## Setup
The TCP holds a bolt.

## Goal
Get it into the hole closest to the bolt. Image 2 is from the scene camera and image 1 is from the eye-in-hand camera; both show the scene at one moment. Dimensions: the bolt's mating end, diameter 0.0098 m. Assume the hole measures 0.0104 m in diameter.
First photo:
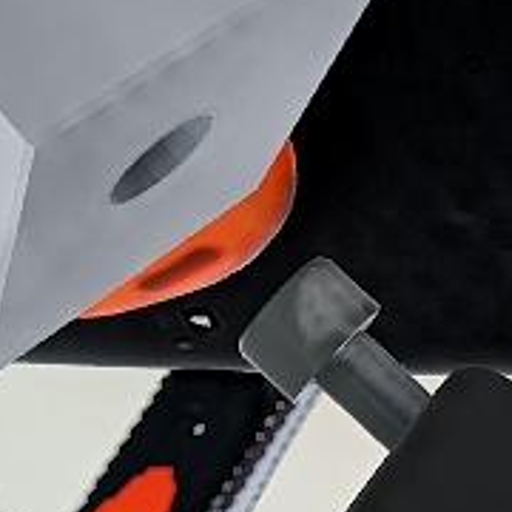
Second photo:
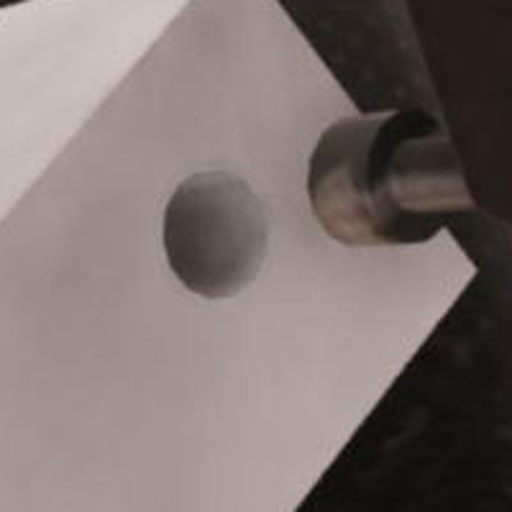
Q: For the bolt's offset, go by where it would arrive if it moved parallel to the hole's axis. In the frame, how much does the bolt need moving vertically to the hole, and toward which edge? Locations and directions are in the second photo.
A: 2.5 mm, toward the bottom edge
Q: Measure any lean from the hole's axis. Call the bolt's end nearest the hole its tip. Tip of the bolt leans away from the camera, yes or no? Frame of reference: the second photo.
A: No
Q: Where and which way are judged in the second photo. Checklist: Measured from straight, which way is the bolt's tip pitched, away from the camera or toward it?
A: The tip is pitched 7° toward the camera.
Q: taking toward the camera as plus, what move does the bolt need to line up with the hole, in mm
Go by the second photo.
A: +1.2 mm
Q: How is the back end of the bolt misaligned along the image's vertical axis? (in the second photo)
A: Tilted down
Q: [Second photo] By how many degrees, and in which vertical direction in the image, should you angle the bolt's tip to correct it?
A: 3° down
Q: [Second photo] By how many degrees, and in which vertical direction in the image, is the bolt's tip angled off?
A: 3° up
